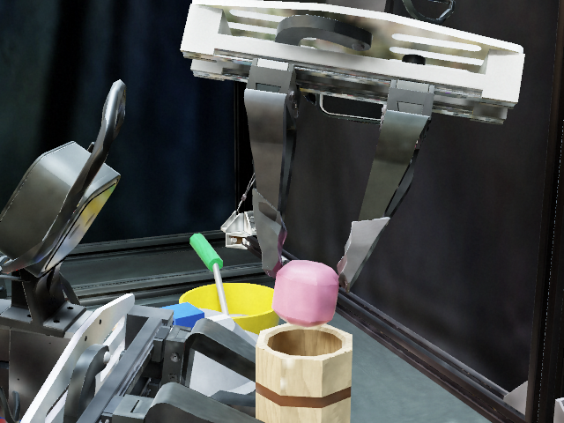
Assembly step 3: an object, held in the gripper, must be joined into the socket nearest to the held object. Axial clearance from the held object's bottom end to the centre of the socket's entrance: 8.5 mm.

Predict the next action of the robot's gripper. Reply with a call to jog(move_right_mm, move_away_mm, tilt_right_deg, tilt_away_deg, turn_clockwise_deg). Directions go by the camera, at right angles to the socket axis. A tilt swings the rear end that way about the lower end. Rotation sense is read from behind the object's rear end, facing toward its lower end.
jog(1.6, -2.5, -8, -3, 0)
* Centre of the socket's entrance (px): (305, 340)
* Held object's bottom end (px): (301, 319)
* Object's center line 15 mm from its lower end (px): (307, 287)
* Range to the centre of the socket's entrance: 35.0 cm
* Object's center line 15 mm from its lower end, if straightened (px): (302, 287)
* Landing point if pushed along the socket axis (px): (301, 337)
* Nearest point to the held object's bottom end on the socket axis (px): (305, 321)
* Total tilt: 8.6 deg
